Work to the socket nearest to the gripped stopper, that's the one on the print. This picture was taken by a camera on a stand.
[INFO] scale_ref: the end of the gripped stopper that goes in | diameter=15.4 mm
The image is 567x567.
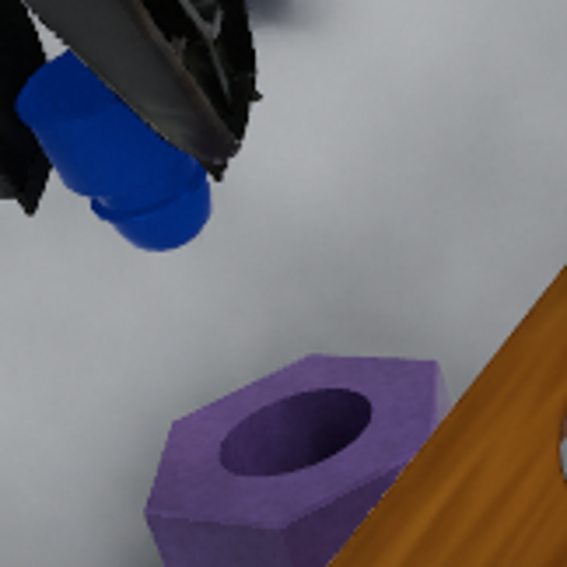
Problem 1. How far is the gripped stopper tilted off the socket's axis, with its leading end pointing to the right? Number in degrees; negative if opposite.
6
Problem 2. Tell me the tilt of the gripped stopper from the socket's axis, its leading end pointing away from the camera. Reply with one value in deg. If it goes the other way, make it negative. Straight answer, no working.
11
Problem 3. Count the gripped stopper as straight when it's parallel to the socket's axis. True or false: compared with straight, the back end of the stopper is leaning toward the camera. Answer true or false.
true
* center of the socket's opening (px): (295, 431)
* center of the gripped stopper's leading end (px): (175, 231)
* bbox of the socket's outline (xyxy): [218, 388, 372, 477]
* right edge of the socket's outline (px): (370, 403)
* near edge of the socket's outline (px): (309, 466)
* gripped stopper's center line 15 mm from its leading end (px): (115, 115)
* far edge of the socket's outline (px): (282, 398)
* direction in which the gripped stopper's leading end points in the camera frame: [0.27, 0.77, 0.57]
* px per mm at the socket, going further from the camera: 4.1
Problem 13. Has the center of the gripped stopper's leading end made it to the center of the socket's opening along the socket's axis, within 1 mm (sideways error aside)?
no
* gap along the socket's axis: 27.3 mm
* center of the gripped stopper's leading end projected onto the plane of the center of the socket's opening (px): (255, 449)
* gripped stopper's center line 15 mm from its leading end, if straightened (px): (126, 100)
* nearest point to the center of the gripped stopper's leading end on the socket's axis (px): (218, 214)
